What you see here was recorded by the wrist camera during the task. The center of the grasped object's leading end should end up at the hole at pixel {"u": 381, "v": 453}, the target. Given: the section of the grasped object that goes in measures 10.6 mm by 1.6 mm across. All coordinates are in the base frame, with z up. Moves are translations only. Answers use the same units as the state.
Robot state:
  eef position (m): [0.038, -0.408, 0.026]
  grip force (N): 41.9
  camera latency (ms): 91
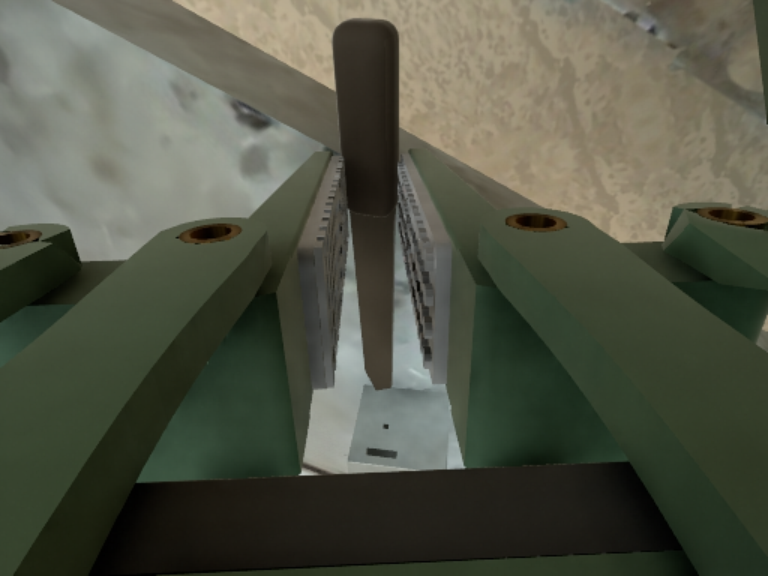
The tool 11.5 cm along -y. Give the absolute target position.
[0.038, -0.523, 0.026]
